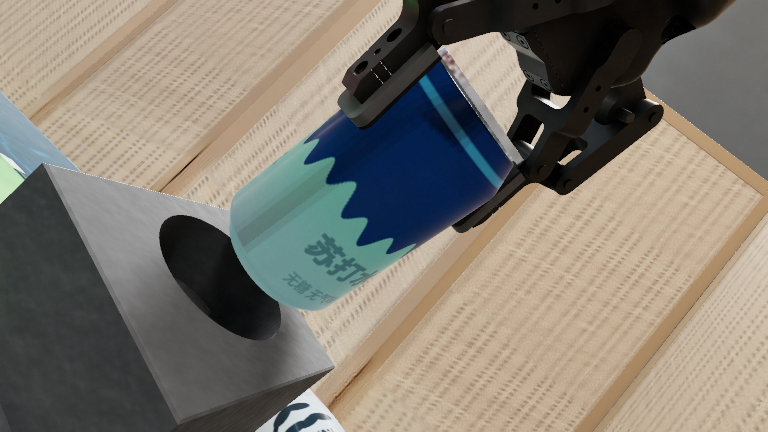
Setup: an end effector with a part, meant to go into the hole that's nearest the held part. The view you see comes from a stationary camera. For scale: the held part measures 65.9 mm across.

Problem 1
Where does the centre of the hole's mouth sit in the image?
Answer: [225, 275]

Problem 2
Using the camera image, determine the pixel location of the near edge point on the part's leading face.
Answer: [248, 278]

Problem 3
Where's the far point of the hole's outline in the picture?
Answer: [249, 255]

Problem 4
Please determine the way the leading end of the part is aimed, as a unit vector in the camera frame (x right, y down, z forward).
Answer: [-0.79, 0.55, 0.28]

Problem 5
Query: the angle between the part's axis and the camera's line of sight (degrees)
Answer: 61°

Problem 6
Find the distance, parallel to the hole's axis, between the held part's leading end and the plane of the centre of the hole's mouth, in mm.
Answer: 17.7 mm

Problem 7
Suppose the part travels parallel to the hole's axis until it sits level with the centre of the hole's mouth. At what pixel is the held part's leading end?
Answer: [245, 280]

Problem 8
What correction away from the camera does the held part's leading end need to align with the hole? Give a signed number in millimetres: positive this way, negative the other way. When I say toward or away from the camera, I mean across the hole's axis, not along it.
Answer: -11.6

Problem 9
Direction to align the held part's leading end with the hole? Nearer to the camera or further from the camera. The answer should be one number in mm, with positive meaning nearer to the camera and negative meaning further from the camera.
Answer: 11.6

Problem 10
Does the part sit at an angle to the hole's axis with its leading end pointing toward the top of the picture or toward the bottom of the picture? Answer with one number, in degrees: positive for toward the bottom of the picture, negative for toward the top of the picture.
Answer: -4

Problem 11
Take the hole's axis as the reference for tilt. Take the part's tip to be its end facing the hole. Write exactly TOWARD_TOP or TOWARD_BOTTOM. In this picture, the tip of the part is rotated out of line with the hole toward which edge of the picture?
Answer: TOWARD_TOP

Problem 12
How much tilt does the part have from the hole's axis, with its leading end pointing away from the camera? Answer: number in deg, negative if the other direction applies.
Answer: 8

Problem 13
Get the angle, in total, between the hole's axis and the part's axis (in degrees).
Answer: 9°
